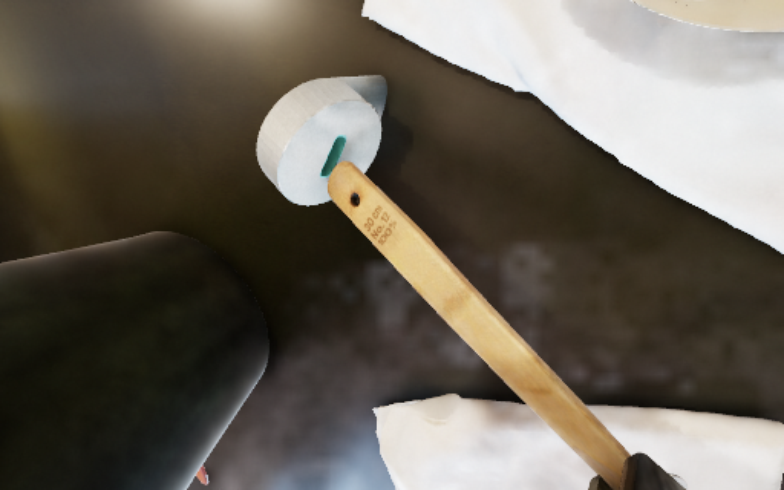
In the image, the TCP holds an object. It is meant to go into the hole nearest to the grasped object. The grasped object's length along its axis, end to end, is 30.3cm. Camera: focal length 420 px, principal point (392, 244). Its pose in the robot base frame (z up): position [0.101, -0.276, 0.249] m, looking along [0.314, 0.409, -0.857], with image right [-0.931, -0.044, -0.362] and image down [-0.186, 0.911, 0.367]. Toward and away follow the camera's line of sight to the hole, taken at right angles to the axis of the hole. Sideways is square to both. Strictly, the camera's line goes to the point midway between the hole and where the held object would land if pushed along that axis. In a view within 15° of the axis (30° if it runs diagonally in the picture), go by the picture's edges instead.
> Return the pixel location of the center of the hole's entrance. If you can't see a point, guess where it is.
(333, 157)

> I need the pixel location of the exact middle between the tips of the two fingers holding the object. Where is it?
(640, 488)

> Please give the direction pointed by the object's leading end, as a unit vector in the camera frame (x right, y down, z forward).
[-0.64, -0.67, 0.37]

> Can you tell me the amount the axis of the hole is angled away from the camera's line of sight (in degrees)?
52.6

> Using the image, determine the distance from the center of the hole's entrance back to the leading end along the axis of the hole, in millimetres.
2.1

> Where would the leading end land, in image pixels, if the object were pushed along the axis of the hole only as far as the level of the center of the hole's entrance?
(333, 171)

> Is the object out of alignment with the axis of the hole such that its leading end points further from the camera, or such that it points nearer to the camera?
Nearer

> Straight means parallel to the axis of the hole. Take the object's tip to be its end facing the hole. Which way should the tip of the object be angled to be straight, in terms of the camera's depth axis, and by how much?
Away from the camera, 1.5°

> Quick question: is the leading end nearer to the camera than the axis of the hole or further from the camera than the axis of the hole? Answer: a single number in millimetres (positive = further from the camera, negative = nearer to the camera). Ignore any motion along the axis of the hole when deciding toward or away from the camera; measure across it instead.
+7.9

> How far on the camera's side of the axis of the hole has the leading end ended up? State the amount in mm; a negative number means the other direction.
-7.9

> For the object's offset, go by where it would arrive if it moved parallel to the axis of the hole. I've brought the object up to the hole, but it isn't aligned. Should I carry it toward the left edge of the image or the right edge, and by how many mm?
The right edge, 5.3 mm

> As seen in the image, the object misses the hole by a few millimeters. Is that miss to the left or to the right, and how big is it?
To the left, 5.3 mm

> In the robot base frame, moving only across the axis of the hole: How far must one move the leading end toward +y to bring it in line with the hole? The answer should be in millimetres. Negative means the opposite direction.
-8.4

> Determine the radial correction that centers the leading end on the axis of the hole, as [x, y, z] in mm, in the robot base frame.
[-2.5, -8.4, 3.8]

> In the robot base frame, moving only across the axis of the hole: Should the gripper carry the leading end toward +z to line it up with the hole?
Yes

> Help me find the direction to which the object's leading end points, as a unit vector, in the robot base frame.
[0.84, -0.43, -0.34]

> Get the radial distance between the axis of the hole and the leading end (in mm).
9.5
